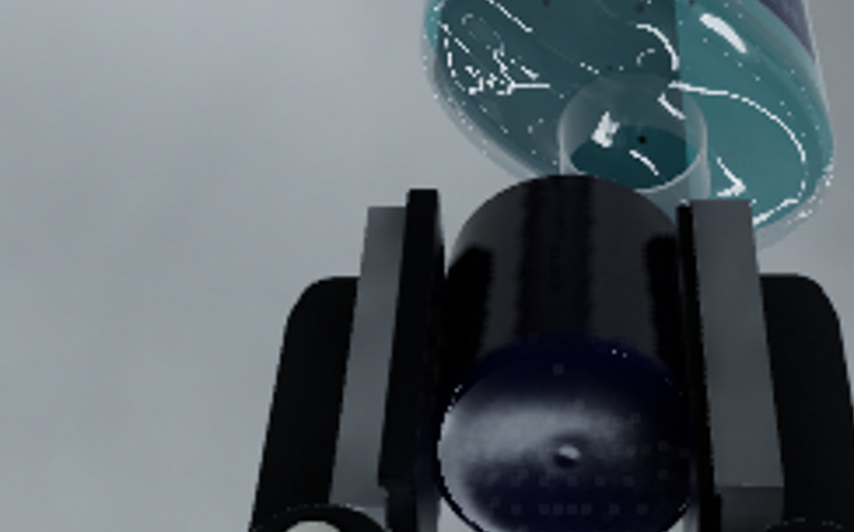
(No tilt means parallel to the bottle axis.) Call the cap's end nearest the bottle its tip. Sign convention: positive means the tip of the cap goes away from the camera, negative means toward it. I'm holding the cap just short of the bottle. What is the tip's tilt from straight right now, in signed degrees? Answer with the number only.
4

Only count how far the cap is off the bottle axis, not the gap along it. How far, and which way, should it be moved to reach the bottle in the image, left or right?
6.5 mm right

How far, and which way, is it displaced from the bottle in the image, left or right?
6.5 mm left

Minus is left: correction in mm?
6.5 mm

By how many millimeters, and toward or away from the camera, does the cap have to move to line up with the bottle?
3.3 mm toward the camera.

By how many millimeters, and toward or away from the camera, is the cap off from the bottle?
3.3 mm away from the camera.

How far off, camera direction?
3.3 mm too far from the camera.
